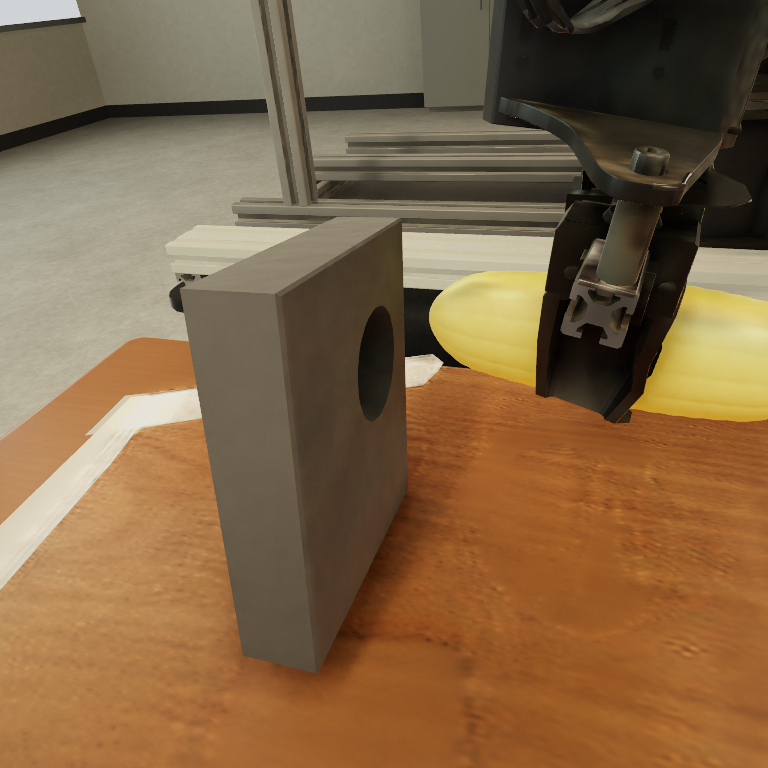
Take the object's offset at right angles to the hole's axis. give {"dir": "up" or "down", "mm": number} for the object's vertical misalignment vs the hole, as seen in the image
{"dir": "up", "mm": 14.3}
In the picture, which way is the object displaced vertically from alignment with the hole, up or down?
Up
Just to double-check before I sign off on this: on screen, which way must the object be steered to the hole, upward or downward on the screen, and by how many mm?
Downward, 14.3 mm
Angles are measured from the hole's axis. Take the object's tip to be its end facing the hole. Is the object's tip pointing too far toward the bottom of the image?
No
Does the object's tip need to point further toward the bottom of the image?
Yes
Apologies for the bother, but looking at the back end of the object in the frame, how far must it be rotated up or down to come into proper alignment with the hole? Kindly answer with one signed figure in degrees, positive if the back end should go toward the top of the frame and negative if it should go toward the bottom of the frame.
+5°
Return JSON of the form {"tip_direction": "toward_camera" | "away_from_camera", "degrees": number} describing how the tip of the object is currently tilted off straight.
{"tip_direction": "away_from_camera", "degrees": 3}
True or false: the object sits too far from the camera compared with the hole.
True
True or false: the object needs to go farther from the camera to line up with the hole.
False
